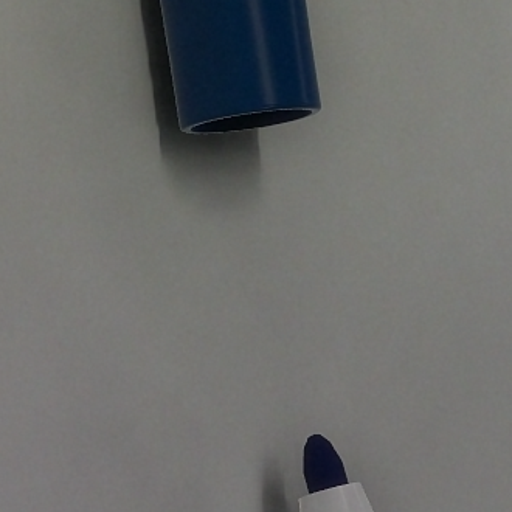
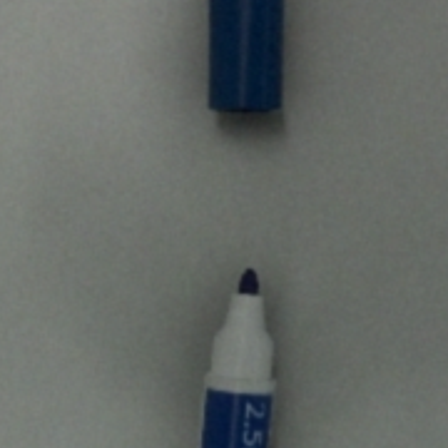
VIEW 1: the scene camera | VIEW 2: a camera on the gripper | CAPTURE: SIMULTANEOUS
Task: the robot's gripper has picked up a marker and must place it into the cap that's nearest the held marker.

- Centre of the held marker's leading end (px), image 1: (313, 434)
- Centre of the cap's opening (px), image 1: (250, 121)
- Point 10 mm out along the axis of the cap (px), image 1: (264, 209)
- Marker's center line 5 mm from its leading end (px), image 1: (326, 481)
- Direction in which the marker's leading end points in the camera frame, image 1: [-0.24, -0.88, 0.41]
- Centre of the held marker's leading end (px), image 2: (250, 268)
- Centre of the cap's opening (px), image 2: (245, 110)
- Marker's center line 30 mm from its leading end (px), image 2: (238, 403)
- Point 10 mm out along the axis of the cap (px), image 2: (244, 156)
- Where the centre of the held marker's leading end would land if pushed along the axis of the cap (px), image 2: (253, 111)
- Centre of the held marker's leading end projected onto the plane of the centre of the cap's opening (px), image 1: (265, 120)

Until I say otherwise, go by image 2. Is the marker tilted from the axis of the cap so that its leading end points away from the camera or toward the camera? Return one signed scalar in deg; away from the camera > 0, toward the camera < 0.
14.0

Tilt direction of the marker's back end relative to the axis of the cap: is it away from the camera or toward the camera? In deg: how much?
Toward, 14.0°

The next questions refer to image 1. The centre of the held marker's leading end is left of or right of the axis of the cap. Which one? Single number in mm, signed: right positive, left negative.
1.6

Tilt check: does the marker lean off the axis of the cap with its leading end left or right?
Left

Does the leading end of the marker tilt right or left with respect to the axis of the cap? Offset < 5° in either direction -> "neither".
Left

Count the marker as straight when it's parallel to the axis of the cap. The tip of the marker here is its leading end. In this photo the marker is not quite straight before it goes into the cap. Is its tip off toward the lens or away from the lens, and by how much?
Away from the lens, 12.7°

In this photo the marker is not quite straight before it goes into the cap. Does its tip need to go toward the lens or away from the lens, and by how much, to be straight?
Toward the lens, 12.7°
